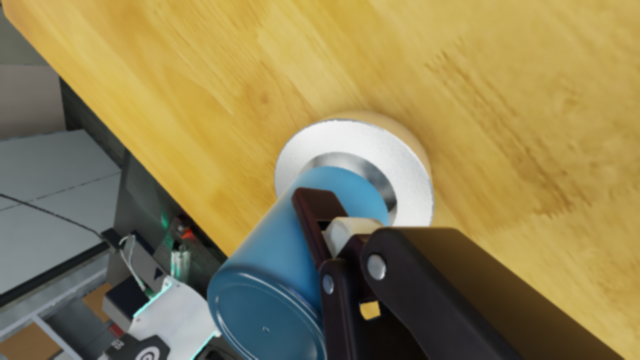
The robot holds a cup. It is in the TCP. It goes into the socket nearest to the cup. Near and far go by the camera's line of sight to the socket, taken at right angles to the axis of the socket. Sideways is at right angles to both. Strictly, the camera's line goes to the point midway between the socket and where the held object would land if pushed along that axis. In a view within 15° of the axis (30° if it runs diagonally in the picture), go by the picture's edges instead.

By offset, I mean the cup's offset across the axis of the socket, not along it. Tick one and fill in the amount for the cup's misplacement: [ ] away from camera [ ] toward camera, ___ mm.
Away from camera, 6 mm

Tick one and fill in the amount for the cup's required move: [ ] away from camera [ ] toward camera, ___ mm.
Toward camera, 6 mm

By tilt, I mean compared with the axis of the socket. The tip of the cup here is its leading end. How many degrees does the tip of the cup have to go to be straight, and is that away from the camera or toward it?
6°, toward the camera

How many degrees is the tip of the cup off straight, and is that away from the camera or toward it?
6°, away from the camera

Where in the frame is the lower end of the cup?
[332, 217]

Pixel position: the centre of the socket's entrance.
[341, 202]

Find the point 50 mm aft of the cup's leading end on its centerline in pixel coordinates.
[303, 267]

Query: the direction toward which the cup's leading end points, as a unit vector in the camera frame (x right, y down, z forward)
[0.35, -0.33, 0.88]

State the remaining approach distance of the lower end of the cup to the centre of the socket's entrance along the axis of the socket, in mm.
14 mm

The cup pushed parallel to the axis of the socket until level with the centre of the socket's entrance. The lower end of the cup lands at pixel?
[338, 207]

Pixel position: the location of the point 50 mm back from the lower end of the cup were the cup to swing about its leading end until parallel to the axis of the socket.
[298, 272]
